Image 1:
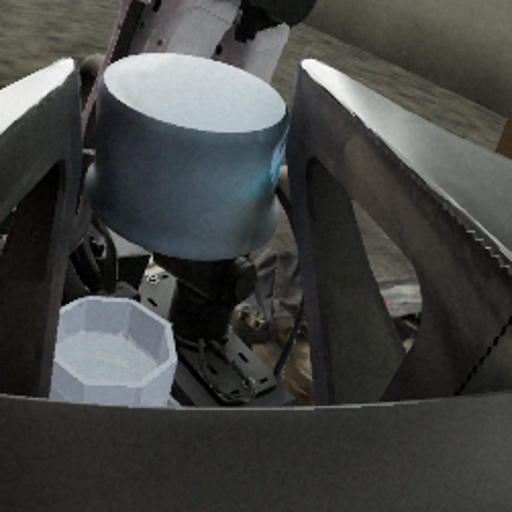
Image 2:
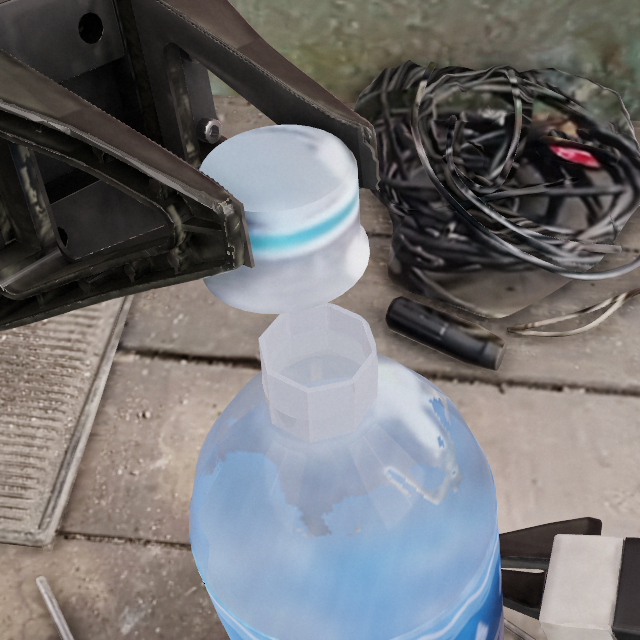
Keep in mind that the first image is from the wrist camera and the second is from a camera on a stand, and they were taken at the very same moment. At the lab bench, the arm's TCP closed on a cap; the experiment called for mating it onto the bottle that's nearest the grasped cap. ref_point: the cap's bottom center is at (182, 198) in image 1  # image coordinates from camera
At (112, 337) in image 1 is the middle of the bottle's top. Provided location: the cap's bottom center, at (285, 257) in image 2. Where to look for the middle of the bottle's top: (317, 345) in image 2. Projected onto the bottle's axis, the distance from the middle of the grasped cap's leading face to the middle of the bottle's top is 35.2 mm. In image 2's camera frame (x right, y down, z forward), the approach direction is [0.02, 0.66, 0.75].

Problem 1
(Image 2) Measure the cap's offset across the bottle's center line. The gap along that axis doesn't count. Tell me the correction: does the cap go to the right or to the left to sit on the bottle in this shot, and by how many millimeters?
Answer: To the right, 6 millimeters
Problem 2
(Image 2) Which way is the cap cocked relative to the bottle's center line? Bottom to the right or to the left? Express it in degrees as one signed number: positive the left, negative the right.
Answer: -3
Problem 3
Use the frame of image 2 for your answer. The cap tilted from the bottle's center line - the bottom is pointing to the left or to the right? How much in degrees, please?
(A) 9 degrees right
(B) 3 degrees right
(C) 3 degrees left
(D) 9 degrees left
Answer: B
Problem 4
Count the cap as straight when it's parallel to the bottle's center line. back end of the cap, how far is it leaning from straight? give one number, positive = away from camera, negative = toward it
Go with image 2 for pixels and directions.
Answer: +5°
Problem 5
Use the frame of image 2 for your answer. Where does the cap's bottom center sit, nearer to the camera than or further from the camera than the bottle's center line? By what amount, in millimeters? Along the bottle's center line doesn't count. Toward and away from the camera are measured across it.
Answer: 6 mm nearer
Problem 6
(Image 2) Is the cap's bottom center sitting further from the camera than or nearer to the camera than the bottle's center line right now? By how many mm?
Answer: 6 mm nearer
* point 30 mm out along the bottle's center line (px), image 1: (131, 214)
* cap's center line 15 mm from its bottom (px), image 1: (196, 122)
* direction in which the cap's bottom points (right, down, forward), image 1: [-0.19, 0.87, 0.46]
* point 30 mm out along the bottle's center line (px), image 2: (314, 254)
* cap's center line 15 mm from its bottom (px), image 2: (277, 197)
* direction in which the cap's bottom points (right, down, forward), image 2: [0.07, 0.71, 0.70]
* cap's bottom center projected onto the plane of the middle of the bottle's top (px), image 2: (292, 365)
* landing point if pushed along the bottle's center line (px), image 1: (151, 345)
